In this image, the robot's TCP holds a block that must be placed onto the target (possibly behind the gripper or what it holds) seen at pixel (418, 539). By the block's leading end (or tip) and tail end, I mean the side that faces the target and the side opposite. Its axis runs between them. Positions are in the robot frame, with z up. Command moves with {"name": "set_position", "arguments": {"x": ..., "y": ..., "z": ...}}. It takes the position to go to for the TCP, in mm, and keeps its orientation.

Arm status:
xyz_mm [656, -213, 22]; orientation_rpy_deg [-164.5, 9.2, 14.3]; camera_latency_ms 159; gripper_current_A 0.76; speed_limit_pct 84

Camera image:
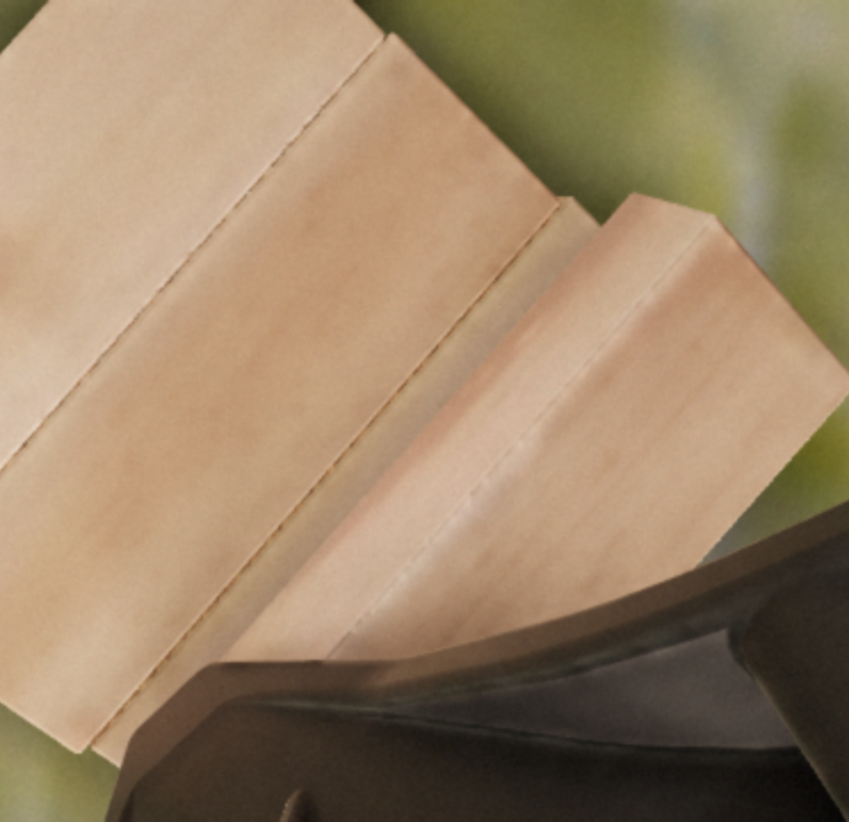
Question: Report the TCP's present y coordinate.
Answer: -213 mm
